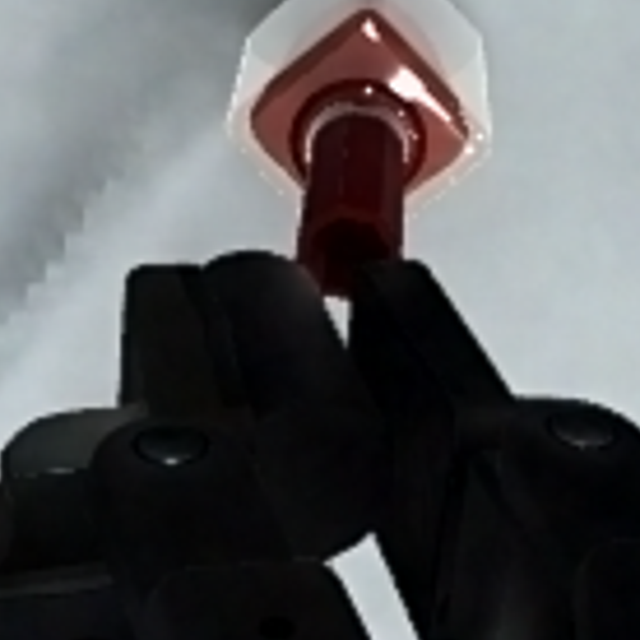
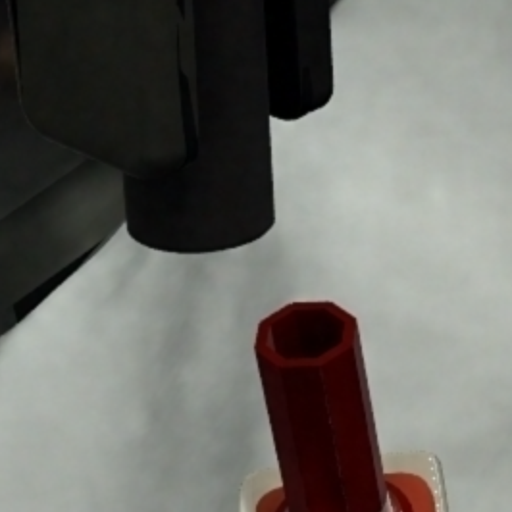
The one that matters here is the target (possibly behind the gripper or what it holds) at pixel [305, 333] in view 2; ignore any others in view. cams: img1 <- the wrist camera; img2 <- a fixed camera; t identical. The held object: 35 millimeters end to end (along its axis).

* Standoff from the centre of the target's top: 22 mm

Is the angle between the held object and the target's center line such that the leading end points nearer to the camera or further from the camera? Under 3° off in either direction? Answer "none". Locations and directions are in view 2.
Nearer

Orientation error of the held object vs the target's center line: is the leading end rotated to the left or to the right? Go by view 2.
Left

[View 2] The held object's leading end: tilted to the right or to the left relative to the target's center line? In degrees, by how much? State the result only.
Left, 7°
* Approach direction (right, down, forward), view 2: [0.22, 0.78, 0.59]
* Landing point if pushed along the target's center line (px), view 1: (263, 227)
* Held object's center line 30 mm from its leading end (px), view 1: (297, 461)
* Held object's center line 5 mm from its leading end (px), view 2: (197, 183)
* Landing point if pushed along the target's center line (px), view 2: (232, 371)
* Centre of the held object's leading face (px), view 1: (245, 323)
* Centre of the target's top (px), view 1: (348, 254)
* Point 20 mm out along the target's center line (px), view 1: (339, 341)
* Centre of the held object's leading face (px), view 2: (200, 224)
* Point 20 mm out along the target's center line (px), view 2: (280, 201)

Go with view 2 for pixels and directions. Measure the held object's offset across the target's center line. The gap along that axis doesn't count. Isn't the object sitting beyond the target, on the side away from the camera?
No

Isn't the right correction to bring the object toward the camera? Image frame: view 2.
No

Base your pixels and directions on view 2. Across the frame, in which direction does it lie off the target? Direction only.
left

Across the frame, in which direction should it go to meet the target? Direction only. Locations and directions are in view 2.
right
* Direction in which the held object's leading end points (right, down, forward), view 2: [0.10, 0.91, 0.40]

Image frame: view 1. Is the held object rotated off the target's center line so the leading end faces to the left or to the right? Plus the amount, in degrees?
Left, 14°

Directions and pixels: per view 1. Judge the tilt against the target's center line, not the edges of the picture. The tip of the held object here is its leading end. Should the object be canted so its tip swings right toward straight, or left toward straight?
Right
